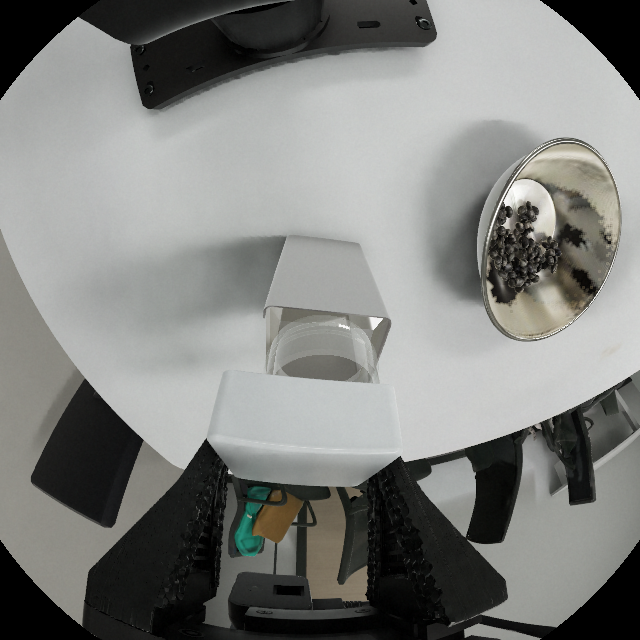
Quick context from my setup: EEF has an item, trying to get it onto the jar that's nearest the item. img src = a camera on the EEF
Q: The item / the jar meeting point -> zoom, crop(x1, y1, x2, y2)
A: crop(180, 270, 460, 550)
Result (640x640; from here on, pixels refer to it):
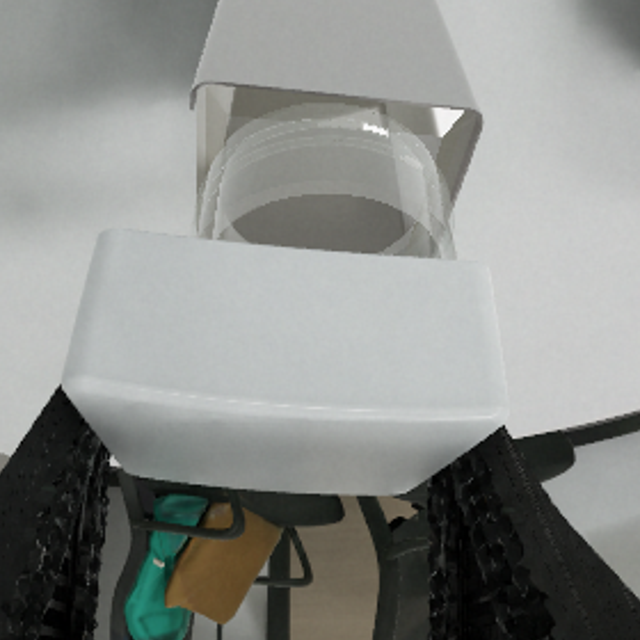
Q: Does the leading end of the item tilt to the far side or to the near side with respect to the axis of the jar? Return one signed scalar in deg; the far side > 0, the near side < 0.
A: -9
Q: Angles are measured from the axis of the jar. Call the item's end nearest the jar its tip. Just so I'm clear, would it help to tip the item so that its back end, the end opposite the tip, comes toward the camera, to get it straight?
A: Yes
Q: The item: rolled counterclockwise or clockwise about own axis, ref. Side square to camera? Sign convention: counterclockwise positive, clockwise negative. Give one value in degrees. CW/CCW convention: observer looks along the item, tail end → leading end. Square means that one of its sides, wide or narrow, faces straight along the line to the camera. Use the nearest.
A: -3
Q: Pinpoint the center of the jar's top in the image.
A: (324,278)
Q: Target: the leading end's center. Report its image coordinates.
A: (282,333)
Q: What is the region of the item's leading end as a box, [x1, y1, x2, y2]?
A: [92, 223, 498, 393]
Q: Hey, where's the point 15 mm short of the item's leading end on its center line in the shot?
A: (277,411)
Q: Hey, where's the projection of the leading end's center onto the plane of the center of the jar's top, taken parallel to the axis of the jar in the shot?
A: (284,276)
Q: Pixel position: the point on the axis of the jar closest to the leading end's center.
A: (325,335)
